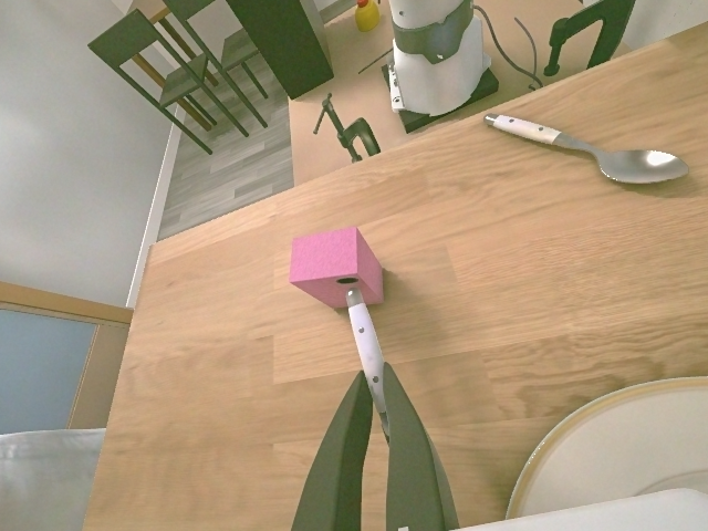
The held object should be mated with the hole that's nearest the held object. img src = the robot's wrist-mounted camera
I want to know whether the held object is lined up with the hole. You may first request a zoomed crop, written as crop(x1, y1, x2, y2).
crop(280, 250, 400, 370)
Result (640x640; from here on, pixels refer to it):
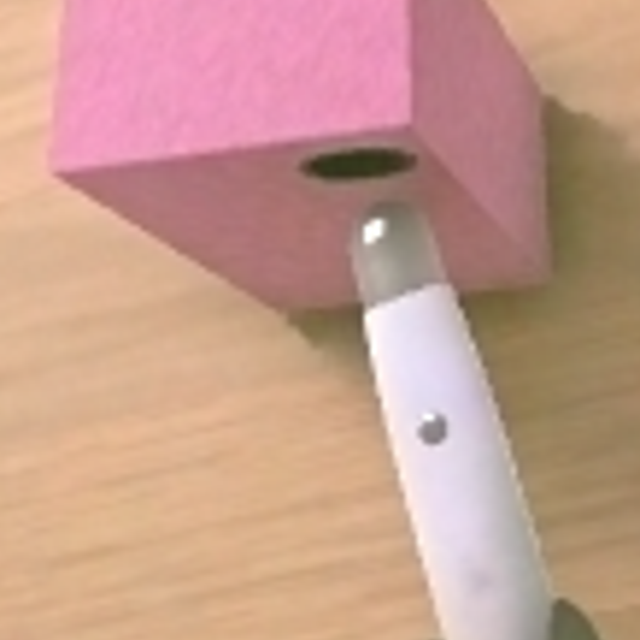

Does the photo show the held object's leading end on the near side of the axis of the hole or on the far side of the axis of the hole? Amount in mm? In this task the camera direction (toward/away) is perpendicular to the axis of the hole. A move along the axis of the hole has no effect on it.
Can't tell exactly from this view: somewhere between 7 mm to the near side and 4 mm to the far side. A closer look or another angle would help.

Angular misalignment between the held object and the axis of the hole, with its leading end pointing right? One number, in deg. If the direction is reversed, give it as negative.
-15.3

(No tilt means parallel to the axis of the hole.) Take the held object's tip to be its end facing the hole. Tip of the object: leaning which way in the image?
Left
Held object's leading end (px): (379, 202)
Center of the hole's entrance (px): (358, 165)
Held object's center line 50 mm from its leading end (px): (483, 556)
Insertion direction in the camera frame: [-0.01, -0.92, 0.40]
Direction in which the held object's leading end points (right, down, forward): [-0.27, -0.87, 0.41]
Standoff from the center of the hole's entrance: 5 mm
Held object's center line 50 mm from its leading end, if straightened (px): (381, 572)
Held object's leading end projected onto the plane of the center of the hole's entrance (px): (379, 170)
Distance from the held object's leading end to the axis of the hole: 4 mm
